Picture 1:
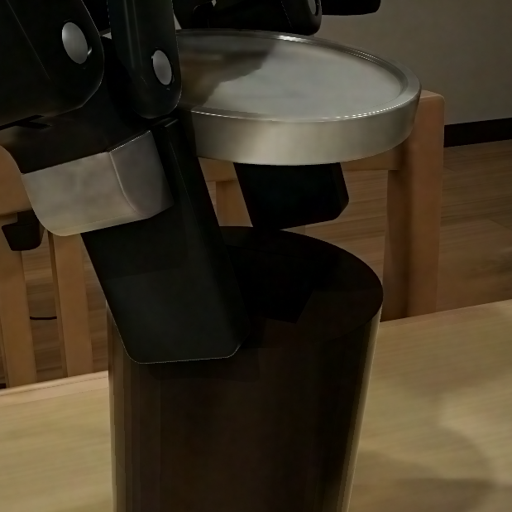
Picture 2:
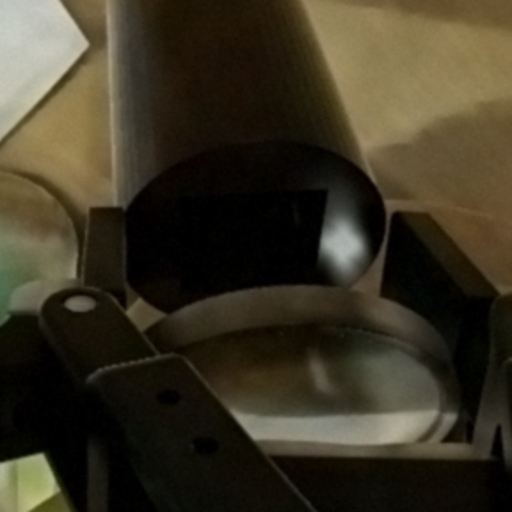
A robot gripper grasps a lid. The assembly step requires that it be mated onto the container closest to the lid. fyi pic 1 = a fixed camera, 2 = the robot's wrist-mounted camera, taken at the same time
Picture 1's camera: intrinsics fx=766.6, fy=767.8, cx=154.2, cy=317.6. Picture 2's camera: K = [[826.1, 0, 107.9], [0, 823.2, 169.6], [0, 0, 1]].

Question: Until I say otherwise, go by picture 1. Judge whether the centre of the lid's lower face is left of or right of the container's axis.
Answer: left

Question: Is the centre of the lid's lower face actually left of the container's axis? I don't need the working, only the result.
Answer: yes

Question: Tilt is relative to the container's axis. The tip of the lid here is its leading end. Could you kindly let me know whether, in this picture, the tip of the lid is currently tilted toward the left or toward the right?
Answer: The tip is tilted toward the left.

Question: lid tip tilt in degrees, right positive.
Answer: -3

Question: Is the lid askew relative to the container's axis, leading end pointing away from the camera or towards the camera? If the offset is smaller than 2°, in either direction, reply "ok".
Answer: away
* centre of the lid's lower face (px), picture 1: (248, 105)
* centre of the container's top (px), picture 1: (242, 277)
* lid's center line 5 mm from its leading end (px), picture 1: (252, 77)
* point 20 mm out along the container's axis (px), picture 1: (248, 180)
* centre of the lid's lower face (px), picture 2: (277, 384)
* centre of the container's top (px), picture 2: (250, 244)
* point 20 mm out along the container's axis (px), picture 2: (266, 323)
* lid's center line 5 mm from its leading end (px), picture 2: (281, 410)
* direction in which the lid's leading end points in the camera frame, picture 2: [0.03, -0.71, 0.71]
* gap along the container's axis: 33.7 mm
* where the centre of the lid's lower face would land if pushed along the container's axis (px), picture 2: (248, 241)
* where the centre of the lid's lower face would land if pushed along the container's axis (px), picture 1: (238, 277)

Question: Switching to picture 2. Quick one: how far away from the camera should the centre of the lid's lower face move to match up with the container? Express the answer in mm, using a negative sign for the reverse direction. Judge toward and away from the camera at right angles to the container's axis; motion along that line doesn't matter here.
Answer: +0.8

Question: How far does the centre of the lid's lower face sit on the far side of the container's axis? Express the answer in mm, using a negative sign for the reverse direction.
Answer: -0.8
